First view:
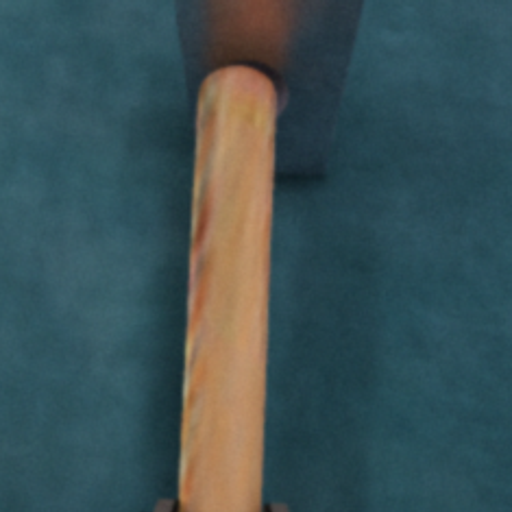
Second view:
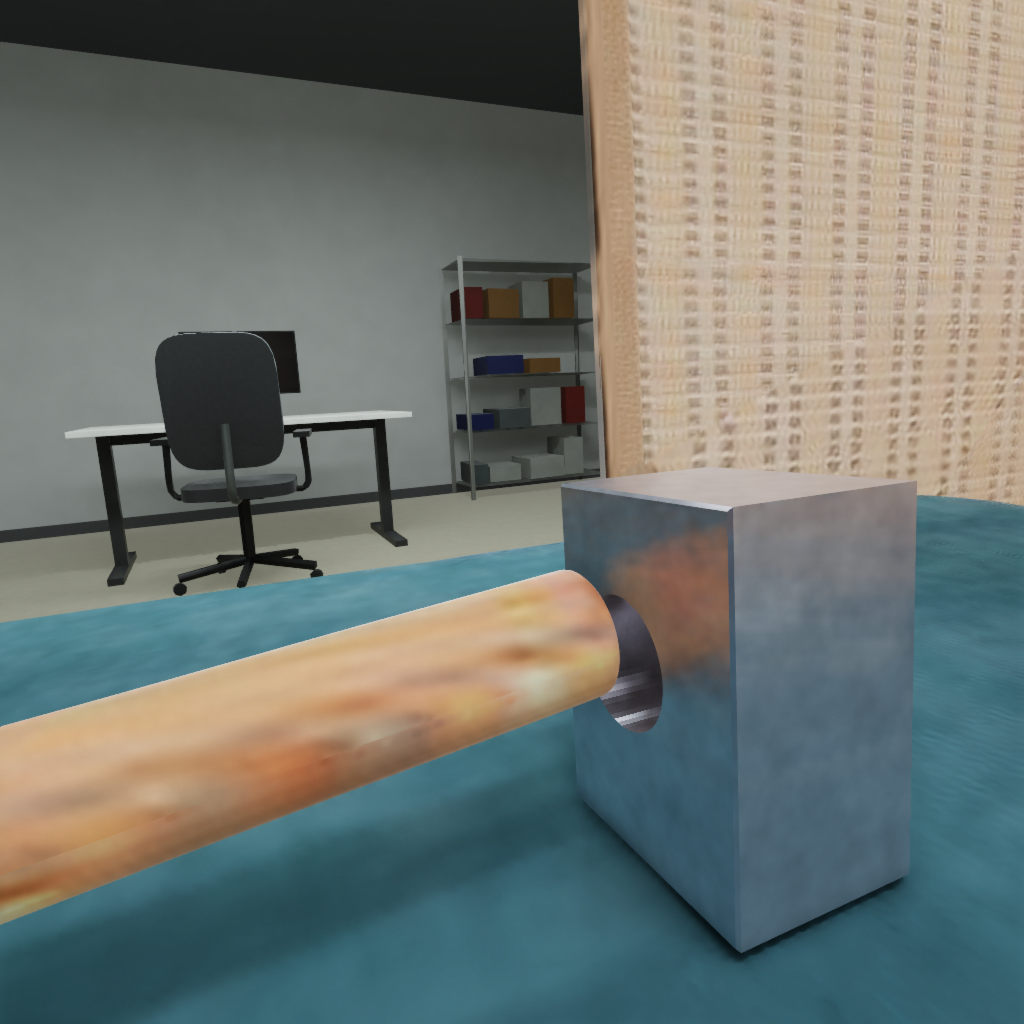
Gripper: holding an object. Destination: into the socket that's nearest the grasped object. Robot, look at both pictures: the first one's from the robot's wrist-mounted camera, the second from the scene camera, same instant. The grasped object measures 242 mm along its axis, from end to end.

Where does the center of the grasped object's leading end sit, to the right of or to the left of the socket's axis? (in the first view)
left
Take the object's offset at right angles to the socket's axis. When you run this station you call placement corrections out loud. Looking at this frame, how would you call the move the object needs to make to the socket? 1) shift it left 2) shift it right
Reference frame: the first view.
2
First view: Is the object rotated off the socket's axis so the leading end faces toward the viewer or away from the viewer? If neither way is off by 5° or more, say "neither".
neither
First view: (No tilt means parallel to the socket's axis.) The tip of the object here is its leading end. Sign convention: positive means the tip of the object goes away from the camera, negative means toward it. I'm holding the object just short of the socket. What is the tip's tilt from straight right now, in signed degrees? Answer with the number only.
-4.0
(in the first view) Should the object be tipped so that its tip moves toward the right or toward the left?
Its tip should move toward the right.
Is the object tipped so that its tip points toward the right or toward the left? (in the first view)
Its tip points toward the left.
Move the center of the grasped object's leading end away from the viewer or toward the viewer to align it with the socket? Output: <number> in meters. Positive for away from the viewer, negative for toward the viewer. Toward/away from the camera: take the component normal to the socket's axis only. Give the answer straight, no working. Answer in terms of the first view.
0.0066
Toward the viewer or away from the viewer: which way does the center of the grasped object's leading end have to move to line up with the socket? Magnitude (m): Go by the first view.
away, 0.0066 m
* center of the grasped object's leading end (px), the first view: (237, 94)
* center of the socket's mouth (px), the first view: (248, 95)
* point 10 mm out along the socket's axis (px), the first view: (245, 120)
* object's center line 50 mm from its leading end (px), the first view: (231, 237)
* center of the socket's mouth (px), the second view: (620, 663)
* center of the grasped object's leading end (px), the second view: (583, 631)
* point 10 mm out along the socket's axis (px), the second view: (577, 673)
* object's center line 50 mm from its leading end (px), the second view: (336, 712)
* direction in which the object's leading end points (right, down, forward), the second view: [0.88, -0.20, 0.43]
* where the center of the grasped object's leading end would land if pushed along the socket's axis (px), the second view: (610, 625)
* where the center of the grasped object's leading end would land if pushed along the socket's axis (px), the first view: (238, 78)
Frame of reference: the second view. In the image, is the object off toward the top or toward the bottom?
Top
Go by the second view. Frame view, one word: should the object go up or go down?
down
